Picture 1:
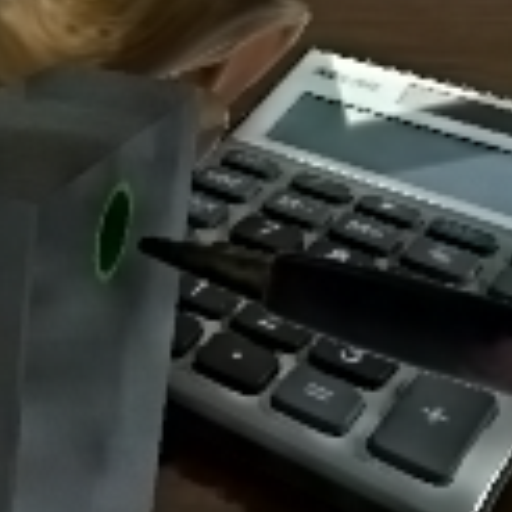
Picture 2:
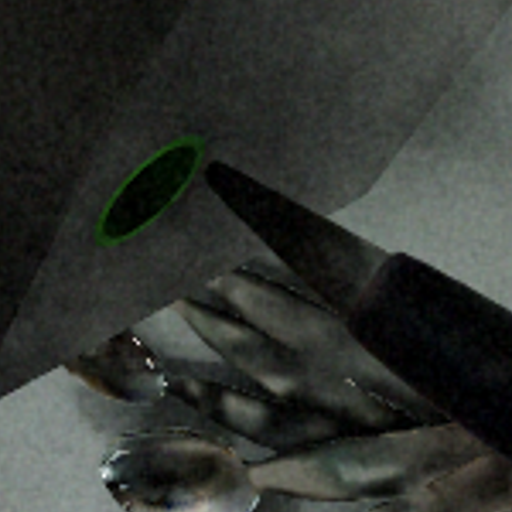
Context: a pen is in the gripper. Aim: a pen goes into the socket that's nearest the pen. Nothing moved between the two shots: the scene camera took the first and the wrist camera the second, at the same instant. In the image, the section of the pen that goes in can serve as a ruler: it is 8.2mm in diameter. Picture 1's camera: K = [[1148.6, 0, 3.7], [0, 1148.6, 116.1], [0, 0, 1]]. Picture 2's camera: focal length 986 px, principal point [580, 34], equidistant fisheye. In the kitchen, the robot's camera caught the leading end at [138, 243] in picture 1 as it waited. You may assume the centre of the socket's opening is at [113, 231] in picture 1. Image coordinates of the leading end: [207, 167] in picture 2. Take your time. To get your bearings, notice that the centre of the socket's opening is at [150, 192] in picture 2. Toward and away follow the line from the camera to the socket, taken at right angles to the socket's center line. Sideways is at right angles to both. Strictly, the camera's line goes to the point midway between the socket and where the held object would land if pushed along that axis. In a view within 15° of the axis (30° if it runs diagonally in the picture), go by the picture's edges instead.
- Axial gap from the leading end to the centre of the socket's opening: 0.0021 m
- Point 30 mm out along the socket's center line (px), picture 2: [420, 450]
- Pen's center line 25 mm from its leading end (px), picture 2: [457, 350]
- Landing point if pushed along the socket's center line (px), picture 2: [190, 149]
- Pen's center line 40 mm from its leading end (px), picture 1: [468, 338]
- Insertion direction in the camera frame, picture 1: [-0.90, -0.18, 0.40]
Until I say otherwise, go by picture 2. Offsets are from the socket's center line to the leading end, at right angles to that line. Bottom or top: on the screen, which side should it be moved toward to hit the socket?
bottom
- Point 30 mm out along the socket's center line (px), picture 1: [362, 288]
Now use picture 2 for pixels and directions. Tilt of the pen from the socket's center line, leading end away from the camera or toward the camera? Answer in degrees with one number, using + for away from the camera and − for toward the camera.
-1
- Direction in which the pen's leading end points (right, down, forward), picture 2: [-0.82, -0.56, 0.05]
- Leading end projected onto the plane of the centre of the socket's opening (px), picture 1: [123, 239]
